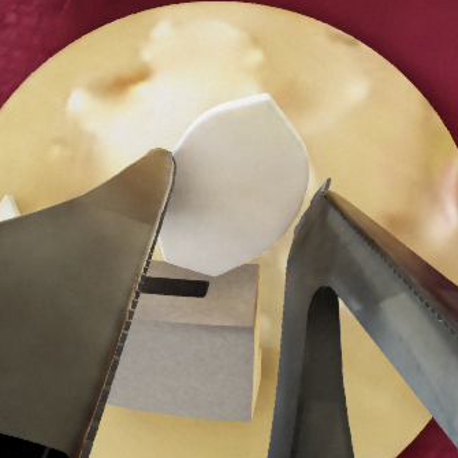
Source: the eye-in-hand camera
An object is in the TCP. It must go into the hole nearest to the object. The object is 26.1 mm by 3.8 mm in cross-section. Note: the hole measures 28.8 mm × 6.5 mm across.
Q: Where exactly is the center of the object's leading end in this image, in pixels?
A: [188, 266]

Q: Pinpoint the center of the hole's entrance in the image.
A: [145, 284]

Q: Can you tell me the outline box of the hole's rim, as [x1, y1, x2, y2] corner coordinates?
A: [83, 271, 210, 297]

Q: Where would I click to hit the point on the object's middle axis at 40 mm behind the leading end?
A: [272, 106]

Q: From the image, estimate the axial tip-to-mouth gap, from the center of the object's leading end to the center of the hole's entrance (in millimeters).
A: 7 mm

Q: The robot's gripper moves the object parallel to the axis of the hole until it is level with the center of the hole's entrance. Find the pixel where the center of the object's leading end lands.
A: [191, 291]

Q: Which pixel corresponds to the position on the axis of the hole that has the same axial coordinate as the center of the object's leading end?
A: [141, 259]

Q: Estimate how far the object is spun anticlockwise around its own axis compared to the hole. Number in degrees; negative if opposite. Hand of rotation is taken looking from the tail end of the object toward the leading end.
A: 1

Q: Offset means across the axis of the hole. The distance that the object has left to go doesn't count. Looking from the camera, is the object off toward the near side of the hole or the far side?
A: Near side

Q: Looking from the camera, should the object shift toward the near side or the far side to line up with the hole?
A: Far side

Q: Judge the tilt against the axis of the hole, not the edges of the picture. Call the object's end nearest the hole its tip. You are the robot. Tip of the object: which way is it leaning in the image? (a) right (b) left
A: b

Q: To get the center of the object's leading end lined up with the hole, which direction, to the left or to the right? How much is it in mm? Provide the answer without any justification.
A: left, 10 mm

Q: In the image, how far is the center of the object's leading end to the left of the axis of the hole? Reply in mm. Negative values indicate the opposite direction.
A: -10

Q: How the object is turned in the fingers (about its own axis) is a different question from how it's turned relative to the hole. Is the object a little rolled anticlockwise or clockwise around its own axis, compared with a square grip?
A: clockwise

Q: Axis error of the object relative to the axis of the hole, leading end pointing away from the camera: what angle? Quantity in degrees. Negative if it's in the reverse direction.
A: 17

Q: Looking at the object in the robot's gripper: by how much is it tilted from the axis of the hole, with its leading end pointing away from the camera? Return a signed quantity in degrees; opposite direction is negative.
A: 17

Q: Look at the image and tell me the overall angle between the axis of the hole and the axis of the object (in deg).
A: 28°
